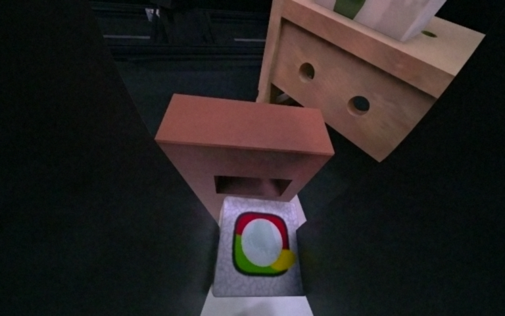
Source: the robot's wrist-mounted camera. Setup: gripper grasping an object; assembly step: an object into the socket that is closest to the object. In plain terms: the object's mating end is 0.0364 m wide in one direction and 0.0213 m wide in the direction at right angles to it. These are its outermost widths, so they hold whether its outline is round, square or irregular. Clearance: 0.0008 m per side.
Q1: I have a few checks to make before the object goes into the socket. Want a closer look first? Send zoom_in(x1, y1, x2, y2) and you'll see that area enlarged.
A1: zoom_in(170, 136, 350, 316)
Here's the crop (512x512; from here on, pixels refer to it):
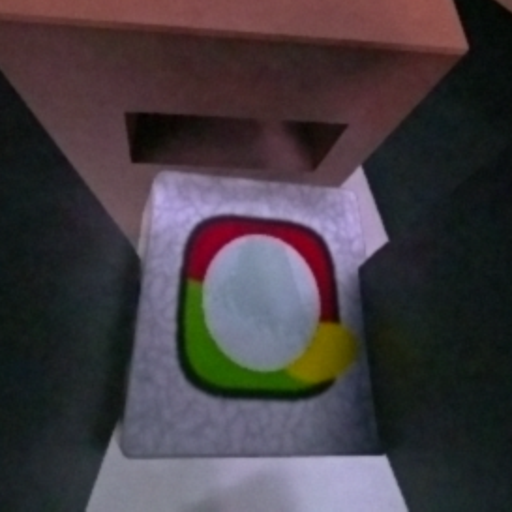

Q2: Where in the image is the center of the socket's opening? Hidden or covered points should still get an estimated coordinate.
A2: (231, 145)

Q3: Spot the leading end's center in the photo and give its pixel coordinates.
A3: (244, 198)

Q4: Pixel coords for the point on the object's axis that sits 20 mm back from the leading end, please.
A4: (245, 317)

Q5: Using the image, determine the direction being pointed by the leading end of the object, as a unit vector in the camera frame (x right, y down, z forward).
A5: [0.01, -0.83, 0.56]

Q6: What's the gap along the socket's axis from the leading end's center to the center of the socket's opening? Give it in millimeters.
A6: 7.9 mm

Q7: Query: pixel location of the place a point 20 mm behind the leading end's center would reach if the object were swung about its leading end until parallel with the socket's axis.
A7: (246, 317)

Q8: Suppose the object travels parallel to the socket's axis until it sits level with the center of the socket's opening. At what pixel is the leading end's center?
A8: (244, 159)

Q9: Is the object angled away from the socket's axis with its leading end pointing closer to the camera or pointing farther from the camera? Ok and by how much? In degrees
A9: 1 deg farther

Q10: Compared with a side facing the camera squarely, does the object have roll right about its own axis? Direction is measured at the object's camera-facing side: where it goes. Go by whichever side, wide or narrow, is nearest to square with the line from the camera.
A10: yes

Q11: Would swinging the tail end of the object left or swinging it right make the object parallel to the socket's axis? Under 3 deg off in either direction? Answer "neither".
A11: neither

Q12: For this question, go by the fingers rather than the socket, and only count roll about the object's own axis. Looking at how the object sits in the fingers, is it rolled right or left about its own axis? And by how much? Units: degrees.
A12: 13 deg right

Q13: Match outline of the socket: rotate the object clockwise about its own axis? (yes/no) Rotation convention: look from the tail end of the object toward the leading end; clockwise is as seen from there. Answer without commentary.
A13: no

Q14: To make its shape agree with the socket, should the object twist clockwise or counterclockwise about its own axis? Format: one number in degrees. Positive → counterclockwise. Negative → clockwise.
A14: 7

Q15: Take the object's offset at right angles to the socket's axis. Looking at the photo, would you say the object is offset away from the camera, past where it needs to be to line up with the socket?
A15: Yes

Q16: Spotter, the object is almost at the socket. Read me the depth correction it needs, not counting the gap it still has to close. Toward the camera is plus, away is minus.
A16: +6.8 mm
